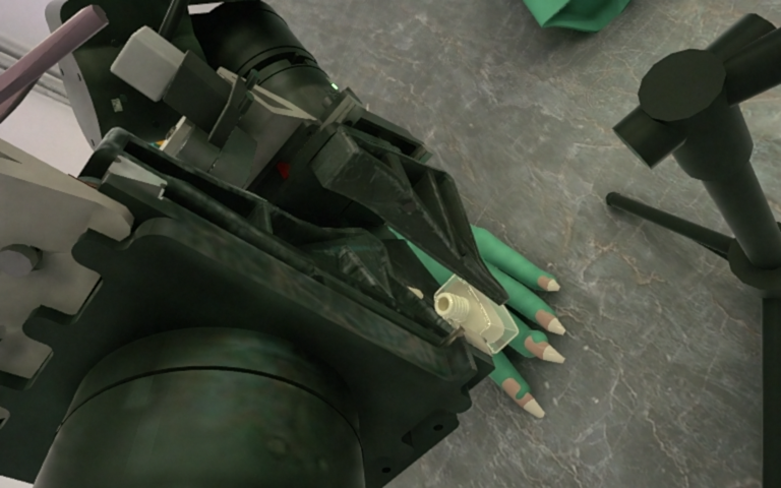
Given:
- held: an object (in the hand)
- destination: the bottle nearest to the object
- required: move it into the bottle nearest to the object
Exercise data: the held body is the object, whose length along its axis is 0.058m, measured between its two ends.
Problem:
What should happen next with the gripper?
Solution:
It's lined up and straight, so guide it straight in.
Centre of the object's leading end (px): x=421, y=296
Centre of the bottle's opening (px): x=443, y=303
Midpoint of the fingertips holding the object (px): x=334, y=248
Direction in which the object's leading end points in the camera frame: [0.67, 0.30, 0.68]
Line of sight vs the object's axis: 42 deg
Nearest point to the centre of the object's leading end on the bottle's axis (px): x=421, y=295
